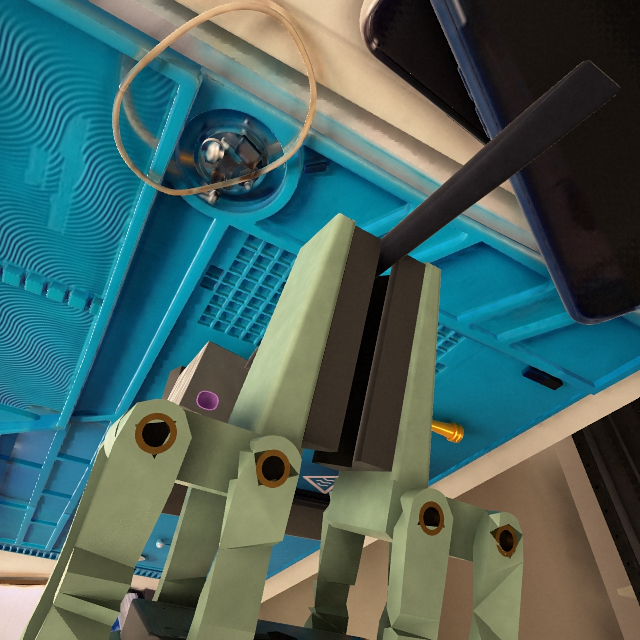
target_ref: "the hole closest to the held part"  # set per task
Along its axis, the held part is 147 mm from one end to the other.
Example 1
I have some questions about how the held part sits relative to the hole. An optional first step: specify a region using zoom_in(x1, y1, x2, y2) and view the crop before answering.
zoom_in(180, 340, 280, 440)
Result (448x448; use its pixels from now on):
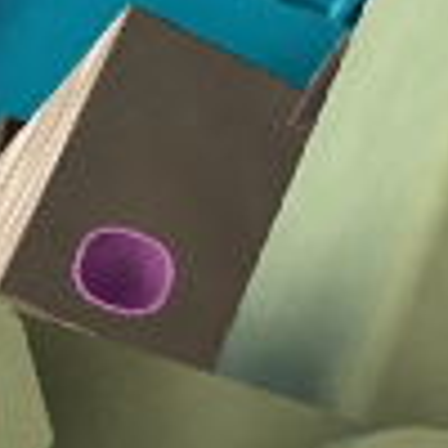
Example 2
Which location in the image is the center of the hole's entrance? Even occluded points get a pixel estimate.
(123, 270)
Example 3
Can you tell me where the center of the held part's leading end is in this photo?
(292, 127)
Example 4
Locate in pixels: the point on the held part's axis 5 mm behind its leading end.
(312, 110)
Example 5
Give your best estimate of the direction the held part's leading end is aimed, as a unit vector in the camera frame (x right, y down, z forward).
[-0.48, 0.37, 0.79]
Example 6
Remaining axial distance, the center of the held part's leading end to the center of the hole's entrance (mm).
31.3 mm
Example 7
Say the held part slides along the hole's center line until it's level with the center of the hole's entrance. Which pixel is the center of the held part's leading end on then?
(177, 224)
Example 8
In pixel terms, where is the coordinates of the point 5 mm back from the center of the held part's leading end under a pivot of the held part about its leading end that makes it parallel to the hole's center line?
(313, 109)
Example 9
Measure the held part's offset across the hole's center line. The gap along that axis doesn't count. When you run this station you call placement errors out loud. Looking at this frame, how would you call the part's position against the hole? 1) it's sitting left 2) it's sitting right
2
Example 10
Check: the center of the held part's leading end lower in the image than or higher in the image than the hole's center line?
higher
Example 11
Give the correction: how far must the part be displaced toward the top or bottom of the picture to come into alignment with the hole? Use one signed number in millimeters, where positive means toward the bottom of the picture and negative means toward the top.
+5.5 mm
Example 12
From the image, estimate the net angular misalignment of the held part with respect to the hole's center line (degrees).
1.2°
